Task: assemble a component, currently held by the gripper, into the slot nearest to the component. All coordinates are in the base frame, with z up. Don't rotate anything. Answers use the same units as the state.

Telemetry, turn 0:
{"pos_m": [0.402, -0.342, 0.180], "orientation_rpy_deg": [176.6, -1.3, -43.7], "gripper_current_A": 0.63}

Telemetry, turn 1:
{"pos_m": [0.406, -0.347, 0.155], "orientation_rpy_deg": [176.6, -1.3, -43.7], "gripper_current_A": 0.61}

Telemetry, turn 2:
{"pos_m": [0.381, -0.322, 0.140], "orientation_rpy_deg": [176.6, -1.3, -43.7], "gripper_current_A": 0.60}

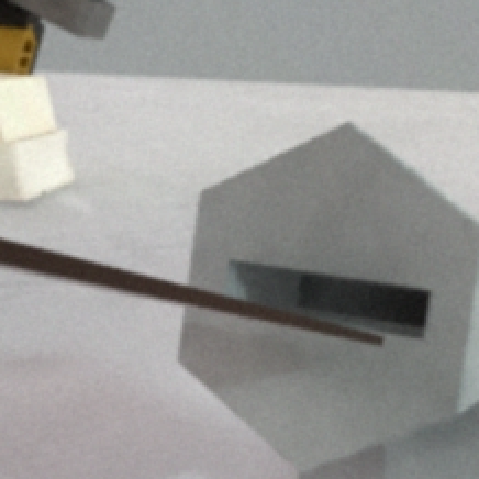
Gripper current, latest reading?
0.60 A
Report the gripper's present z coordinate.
0.140 m
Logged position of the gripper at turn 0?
[0.402, -0.342, 0.180]
